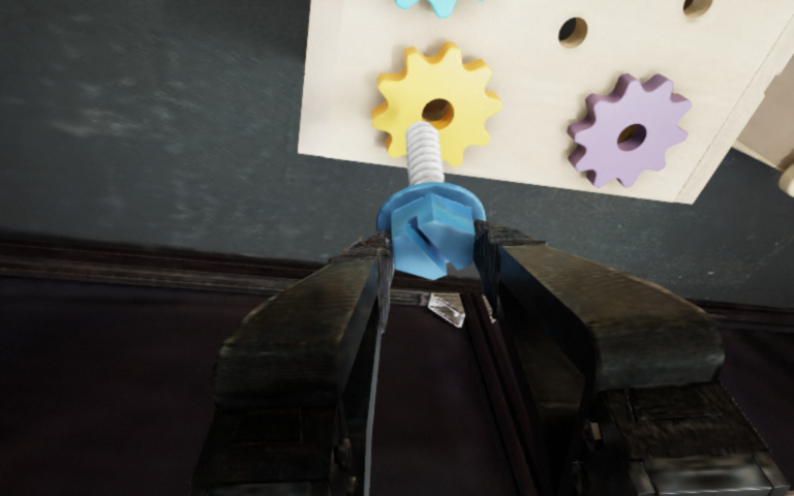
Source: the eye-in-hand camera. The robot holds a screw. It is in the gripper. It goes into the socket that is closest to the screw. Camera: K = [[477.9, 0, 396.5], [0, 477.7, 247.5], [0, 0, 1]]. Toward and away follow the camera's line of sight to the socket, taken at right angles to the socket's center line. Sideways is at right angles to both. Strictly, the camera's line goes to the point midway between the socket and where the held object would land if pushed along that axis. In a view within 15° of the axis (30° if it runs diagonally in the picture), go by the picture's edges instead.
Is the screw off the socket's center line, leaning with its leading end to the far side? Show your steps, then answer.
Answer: Leading end at (420, 133)
50 mm back along its center line: (429, 230)
If it were straight, that would be at (445, 204)
The difference has a component of 20.1 px to the far side
At about 2.67 px/mm, that's 20.1 / 2.67 = 7.5 mm
Its rear end leans asin(7.5 / 50) = 9° that way, so its leading end points to the near side
Answer: No
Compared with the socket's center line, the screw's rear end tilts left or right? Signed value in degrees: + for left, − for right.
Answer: 9
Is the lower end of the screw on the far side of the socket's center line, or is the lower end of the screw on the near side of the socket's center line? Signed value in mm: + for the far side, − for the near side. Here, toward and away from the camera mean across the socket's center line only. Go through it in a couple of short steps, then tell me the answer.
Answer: Leading end at (420, 133), socket at (438, 114)
Gap along the axis ≈ 17.4 mm
Pushed straight in, it lands at (413, 114)
Its miss has a component of 10.1 px to the near side
Scale that way ≈ 2.29 px/mm
Offset = 10.1 / 2.29 = 4.4 mm
Answer: -4.4
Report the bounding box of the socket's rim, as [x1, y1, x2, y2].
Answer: [421, 98, 454, 130]
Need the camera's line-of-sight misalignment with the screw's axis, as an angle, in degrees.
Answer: 36°
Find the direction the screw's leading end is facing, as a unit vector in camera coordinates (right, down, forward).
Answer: [-0.03, -0.76, 0.65]
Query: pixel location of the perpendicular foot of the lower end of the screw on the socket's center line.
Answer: (446, 132)
